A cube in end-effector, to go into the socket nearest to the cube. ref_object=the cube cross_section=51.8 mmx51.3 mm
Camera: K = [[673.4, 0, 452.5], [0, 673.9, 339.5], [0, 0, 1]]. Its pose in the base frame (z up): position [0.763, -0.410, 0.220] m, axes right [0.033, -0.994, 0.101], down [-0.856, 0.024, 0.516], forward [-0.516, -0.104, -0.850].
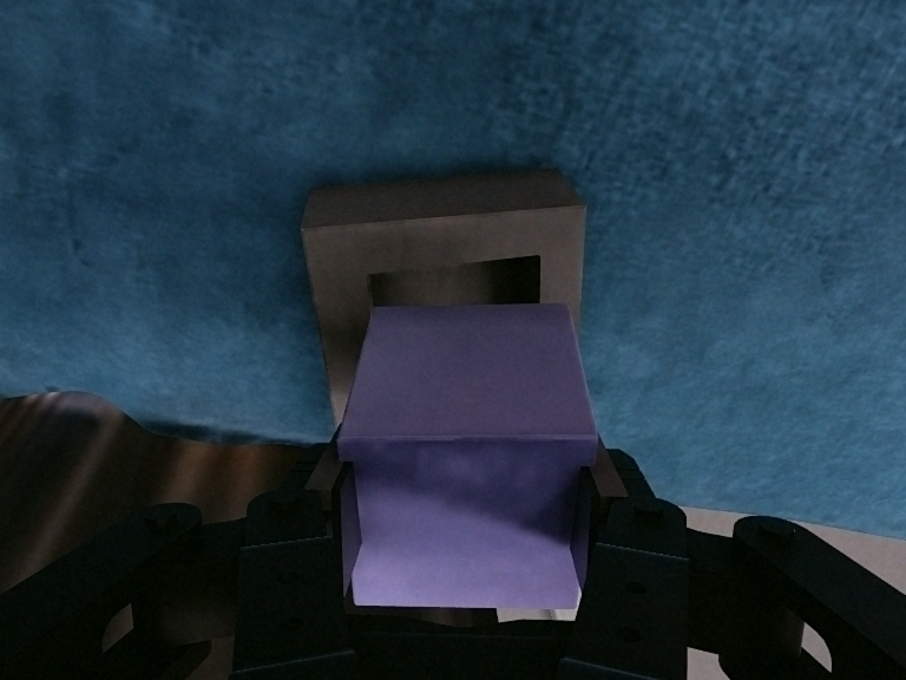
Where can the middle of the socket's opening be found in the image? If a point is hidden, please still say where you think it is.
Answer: (455, 340)
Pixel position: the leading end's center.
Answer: (468, 384)
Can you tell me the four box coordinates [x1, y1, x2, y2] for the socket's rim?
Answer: [361, 255, 540, 416]
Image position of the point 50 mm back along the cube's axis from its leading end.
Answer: (463, 523)
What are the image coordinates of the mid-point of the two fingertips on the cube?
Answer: (466, 473)
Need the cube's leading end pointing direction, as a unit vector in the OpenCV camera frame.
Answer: [0.04, -0.53, 0.84]
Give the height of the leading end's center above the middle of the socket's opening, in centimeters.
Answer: 3.30 cm
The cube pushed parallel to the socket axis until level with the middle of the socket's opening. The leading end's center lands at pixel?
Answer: (455, 324)
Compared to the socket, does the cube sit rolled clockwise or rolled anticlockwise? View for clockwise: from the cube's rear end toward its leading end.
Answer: Clockwise
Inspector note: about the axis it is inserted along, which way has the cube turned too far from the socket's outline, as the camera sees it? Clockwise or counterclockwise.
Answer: clockwise
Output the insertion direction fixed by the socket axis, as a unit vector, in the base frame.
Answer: [0.00, 0.00, -1.00]
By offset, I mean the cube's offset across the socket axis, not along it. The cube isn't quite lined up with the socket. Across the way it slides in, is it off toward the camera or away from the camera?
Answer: toward
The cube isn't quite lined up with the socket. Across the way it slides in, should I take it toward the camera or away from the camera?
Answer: away
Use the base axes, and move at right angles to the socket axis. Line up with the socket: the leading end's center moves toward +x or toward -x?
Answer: -x
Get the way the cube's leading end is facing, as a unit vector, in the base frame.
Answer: [0.02, -0.14, -0.99]
